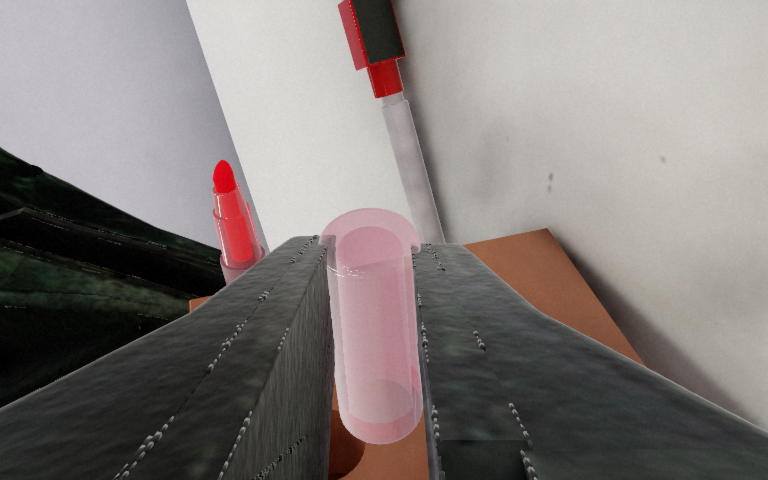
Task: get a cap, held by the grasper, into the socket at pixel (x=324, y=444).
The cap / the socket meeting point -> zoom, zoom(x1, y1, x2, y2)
zoom(180, 100, 560, 480)
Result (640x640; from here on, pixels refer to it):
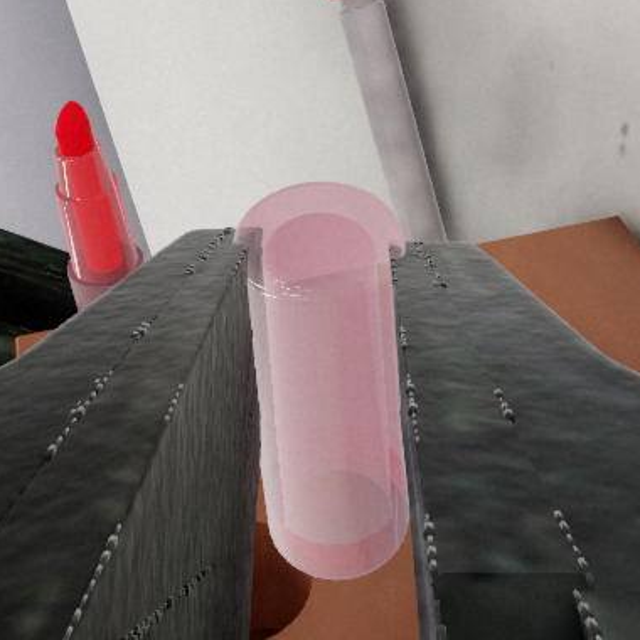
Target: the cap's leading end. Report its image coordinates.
(338, 516)
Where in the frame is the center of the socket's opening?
(243, 580)
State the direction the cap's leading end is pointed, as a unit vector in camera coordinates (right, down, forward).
[0.04, 0.71, 0.70]
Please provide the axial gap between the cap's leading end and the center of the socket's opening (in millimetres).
16.2 mm
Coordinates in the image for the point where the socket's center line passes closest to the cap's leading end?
(227, 491)
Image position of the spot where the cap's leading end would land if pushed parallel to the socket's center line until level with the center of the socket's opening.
(344, 604)
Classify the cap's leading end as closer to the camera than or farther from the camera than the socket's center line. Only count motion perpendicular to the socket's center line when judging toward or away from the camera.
Closer
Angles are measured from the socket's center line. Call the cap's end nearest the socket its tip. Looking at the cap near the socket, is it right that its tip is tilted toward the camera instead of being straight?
No
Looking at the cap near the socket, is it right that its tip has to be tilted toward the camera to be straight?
Yes
